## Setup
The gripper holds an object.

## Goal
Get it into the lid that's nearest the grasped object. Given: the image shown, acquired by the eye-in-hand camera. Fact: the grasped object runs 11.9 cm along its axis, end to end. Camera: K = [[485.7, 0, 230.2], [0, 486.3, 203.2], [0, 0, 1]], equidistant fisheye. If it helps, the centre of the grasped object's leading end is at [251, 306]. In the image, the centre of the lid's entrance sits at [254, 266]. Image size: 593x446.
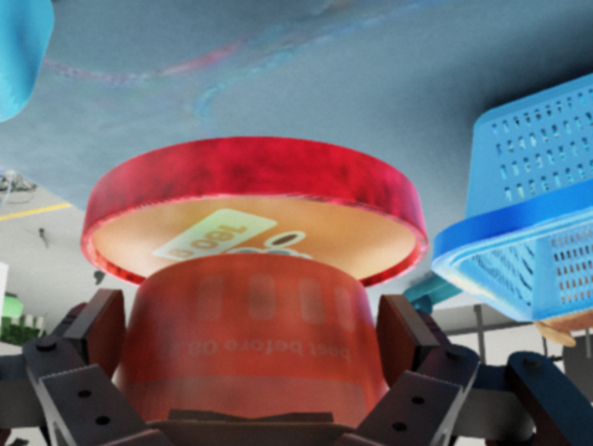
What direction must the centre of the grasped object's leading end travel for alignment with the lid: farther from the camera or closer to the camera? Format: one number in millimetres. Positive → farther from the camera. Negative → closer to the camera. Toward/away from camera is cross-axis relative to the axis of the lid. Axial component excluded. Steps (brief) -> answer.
Leading end at [251, 306], lid at [254, 266]
Gap along the axis ≈ 10.6 mm
Pushed straight in, it lands at [251, 278]
Its miss has a component of 12.0 px farther from the camera
Scale that way ≈ 0.77 px/mm
Offset = 12.0 / 0.77 = 15.6 mm
So: -15.6

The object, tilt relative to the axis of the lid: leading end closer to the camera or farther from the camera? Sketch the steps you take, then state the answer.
If it were straight, the object would be seen about 78° from end-on
It's seen about 67° from end-on
Its rear end leans 78 - 67 = 11° closer to the camera, so its leading end points farther from the camera
So: Farther

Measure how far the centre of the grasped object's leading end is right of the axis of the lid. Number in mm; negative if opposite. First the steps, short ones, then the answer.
Leading end at [251, 306], lid at [254, 266]
Gap along the axis ≈ 10.6 mm
Pushed straight in, it lands at [251, 278]
Its miss has a component of 2.0 px left
Scale that way ≈ 2.85 px/mm
Offset = 2.0 / 2.85 = 0.7 mm
So: -0.7

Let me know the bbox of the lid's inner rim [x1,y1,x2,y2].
[88, 198, 416, 301]

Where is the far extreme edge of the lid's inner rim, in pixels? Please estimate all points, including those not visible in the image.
[253, 301]

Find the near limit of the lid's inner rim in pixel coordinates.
[255, 198]

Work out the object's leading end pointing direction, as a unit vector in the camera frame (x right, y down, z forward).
[0.03, -0.82, 0.57]

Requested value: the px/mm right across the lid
3.0

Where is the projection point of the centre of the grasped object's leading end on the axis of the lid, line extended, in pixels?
[253, 296]

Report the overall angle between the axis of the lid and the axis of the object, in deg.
11
